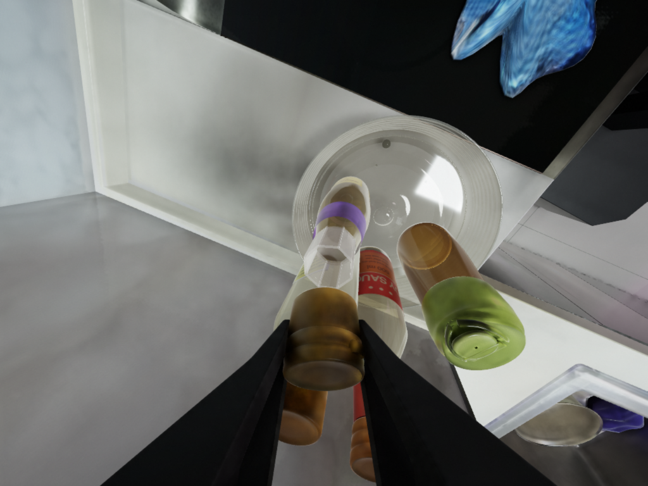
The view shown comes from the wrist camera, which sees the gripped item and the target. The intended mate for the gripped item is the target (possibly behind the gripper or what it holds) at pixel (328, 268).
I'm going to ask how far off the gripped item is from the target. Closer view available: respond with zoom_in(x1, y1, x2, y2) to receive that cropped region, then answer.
zoom_in(210, 200, 420, 410)
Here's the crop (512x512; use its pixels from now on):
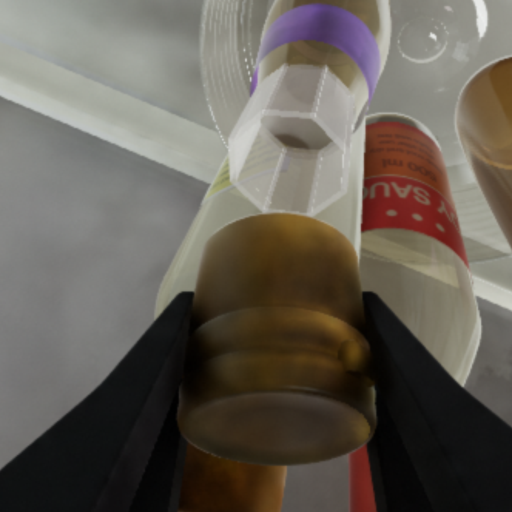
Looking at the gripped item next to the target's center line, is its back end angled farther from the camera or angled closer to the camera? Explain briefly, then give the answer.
If it were straight, the gripped item would be seen about 42° from end-on
It's seen about 55° from end-on
Its back end leans 55 - 42 = 13° farther from the camera, so its leading end points closer to the camera
Answer: Farther
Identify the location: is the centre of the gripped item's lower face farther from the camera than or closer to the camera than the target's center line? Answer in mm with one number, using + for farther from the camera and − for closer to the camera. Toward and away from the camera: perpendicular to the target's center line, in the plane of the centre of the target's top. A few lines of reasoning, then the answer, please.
Leading end at x=278, y=262, target at x=287, y=166
Gap along the axis ≈ 10.2 mm
Pushed straight on, it lands at x=286, y=233
Its miss has a component of 64.8 px farther from the camera
Scale that way ≈ 3.65 px/mm
Offset = 64.8 / 3.65 = 17.8 mm
Answer: 17.8
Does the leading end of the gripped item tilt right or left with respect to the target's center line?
Left
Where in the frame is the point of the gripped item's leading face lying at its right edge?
x=355, y=271
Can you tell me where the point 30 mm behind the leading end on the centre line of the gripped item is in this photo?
x=276, y=412
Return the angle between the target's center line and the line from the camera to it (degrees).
32°
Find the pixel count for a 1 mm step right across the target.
4.6
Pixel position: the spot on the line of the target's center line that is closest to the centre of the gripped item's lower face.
x=279, y=191
